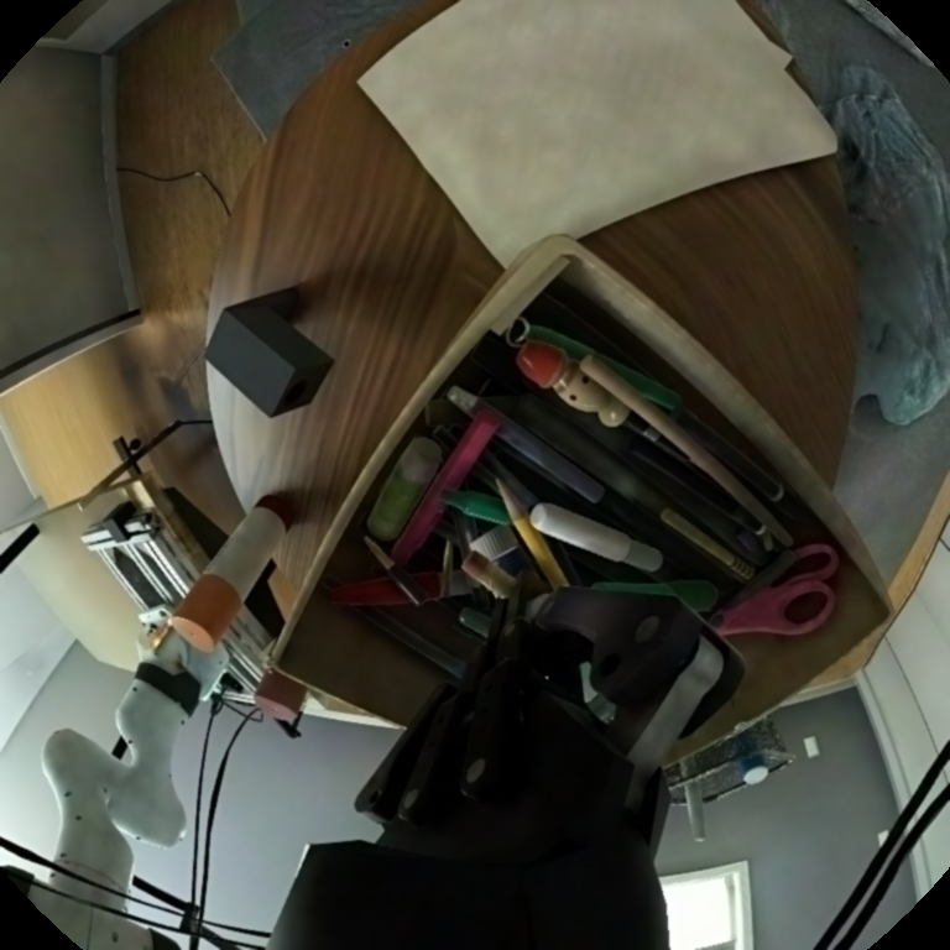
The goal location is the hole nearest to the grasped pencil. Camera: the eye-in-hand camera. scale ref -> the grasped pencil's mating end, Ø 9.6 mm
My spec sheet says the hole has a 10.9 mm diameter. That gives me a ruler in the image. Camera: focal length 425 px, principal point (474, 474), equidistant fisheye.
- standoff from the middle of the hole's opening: 89 mm
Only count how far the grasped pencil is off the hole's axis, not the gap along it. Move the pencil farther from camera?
No
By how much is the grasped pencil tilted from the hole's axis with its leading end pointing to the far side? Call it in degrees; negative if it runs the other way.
-1.6
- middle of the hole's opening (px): (295, 393)
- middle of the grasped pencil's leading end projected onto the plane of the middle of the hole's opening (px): (293, 416)
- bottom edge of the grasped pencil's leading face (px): (460, 567)
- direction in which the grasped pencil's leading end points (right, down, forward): [-0.78, -0.62, -0.09]
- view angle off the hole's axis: 67.9°
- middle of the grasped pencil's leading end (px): (467, 558)
